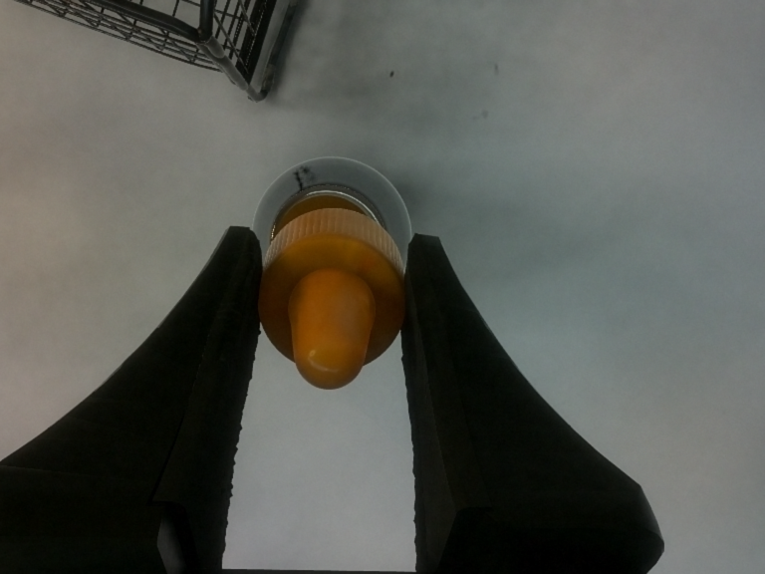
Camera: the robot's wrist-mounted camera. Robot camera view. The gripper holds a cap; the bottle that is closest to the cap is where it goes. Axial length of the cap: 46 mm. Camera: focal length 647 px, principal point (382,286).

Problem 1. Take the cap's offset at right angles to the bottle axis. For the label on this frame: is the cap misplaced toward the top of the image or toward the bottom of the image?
Bottom

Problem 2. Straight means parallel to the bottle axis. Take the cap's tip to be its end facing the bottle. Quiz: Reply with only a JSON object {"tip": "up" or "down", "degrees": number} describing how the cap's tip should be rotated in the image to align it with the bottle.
{"tip": "down", "degrees": 14}

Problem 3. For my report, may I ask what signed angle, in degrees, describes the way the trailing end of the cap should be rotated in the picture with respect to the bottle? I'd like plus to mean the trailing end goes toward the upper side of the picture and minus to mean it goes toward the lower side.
+14°
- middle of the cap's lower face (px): (333,275)
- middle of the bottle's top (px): (326,247)
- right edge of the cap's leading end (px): (403,275)
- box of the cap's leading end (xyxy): [264, 207, 403, 338]
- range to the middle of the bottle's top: 15.9 cm
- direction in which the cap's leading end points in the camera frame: [-0.05, -0.34, 0.94]
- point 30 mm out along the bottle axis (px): (322,254)
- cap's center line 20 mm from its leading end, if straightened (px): (332,284)
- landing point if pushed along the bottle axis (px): (334,270)
